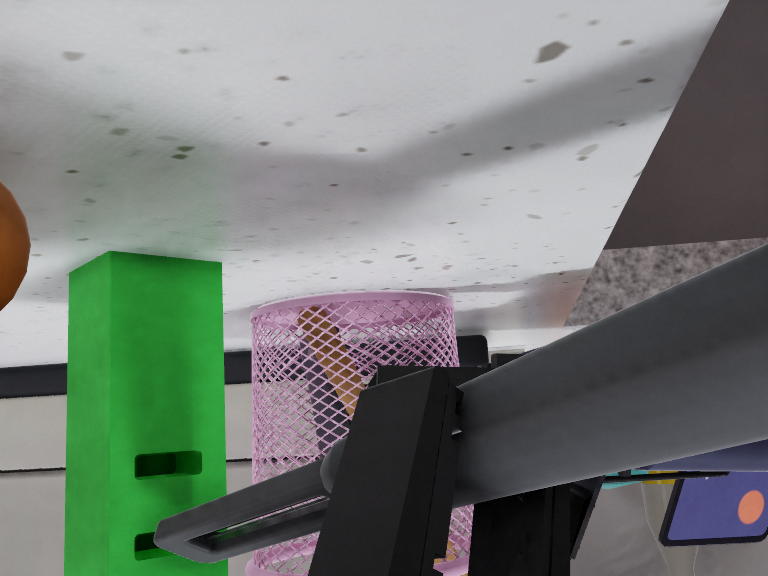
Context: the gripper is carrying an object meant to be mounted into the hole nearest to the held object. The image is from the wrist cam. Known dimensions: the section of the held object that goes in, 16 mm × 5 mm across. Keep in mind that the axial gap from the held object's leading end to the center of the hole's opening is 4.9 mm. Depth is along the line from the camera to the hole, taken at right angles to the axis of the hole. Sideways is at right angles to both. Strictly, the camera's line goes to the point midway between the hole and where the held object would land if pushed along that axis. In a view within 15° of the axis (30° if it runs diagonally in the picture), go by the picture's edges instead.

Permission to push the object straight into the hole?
Not yet. Swing the object's tail end 15° toward the bottom of the picture and 3° to the near side, pivoting on its leading end. Turn it 26° counterclockwise, as seen from its tail end. Then push it straight in.

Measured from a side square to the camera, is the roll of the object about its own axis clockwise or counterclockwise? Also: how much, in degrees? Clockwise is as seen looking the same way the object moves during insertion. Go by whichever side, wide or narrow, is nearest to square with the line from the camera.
clockwise, 34°

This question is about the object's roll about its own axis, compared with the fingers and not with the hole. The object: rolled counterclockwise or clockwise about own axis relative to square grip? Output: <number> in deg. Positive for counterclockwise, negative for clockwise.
1

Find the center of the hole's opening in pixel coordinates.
(169, 542)

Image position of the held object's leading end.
(178, 544)

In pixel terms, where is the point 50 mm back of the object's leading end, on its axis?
(327, 494)

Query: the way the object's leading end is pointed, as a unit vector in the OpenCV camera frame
[-0.71, 0.39, 0.59]

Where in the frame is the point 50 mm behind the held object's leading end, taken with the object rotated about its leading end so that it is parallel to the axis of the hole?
(306, 567)

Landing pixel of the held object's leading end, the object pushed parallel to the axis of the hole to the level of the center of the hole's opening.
(169, 542)
